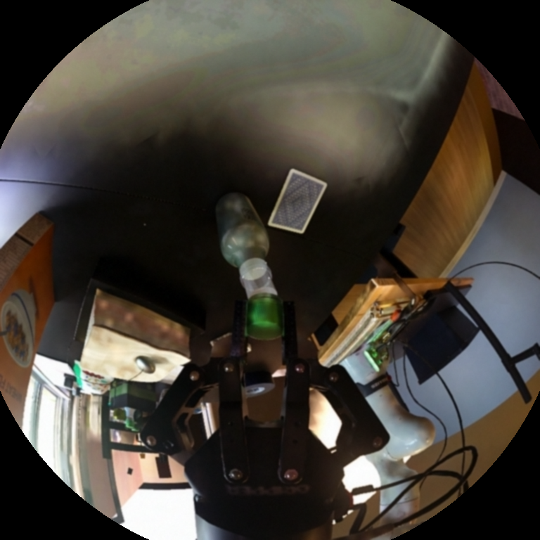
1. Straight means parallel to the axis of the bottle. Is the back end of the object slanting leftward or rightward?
It slants leftward.

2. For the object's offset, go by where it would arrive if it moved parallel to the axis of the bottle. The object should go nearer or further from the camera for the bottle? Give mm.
Nearer, 2.2 mm.
